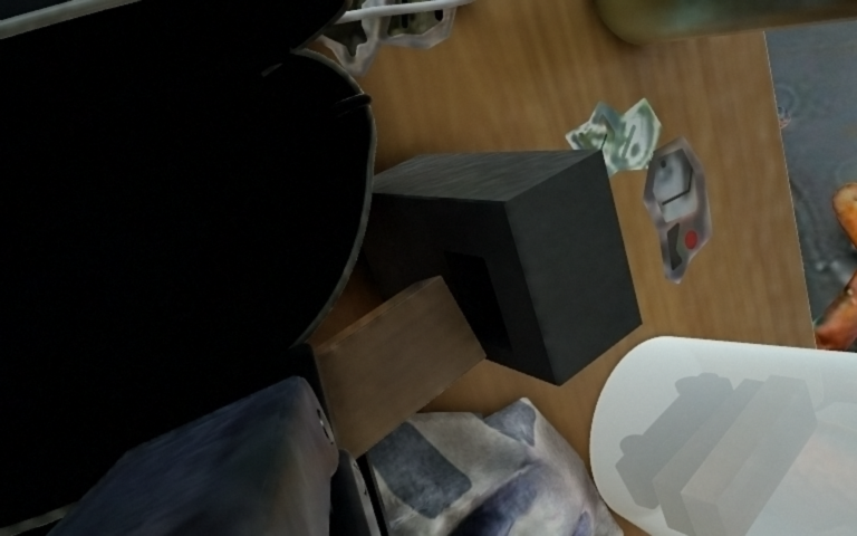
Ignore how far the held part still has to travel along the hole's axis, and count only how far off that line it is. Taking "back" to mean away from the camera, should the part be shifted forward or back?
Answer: forward

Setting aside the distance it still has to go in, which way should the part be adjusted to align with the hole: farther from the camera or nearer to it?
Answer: Nearer

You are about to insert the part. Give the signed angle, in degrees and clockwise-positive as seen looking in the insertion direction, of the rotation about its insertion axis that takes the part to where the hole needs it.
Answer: +16°

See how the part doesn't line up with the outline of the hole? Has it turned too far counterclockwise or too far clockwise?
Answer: counterclockwise

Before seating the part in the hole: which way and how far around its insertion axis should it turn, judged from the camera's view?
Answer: clockwise 16°

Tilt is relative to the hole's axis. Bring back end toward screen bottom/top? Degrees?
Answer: Toward screen top, 3°

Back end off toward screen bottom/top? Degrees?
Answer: Toward screen bottom, 3°

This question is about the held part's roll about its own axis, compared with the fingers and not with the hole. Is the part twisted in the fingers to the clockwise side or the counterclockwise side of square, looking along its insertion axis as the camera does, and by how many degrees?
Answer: the counterclockwise side, 27 degrees
